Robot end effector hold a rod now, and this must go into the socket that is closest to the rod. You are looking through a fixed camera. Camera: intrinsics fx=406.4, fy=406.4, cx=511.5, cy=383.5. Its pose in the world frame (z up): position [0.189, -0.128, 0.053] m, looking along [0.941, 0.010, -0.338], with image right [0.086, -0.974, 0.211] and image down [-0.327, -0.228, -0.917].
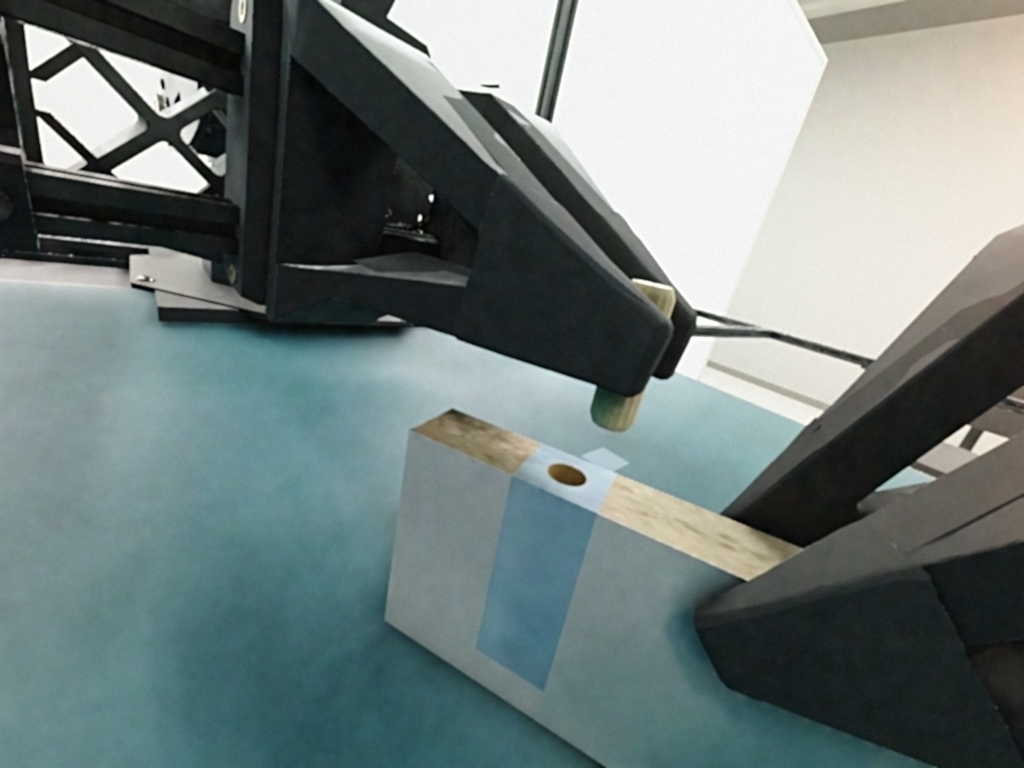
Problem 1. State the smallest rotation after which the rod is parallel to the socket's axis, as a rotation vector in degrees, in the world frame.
[1, 0, 0]

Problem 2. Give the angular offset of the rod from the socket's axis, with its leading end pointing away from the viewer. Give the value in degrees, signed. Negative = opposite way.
0

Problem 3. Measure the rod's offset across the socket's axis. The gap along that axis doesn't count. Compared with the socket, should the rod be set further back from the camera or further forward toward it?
Further back

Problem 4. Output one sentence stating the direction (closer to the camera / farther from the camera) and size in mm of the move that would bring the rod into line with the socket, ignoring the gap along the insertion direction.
Move it 2 mm farther from the camera.

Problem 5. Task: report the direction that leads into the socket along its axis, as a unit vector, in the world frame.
[0.00, 0.00, -1.00]

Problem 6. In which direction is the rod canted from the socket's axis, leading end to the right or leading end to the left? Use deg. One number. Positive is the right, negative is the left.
+1

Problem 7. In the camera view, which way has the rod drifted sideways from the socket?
To the right

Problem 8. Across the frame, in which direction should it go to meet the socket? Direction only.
left

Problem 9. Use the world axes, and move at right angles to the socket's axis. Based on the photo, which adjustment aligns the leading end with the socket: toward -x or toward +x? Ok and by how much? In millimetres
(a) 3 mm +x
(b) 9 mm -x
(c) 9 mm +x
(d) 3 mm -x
a

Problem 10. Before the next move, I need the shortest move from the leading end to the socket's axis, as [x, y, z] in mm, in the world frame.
[2.9, 4.0, 0.0]
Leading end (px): (609, 423)
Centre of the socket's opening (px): (567, 474)
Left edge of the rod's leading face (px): (587, 417)
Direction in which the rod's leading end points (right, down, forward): [-0.20, 0.92, 0.33]
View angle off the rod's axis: 69 degrees
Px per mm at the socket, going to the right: 5.2

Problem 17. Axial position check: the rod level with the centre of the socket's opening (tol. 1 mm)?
No
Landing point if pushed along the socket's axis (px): (588, 487)
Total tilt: 1 degree
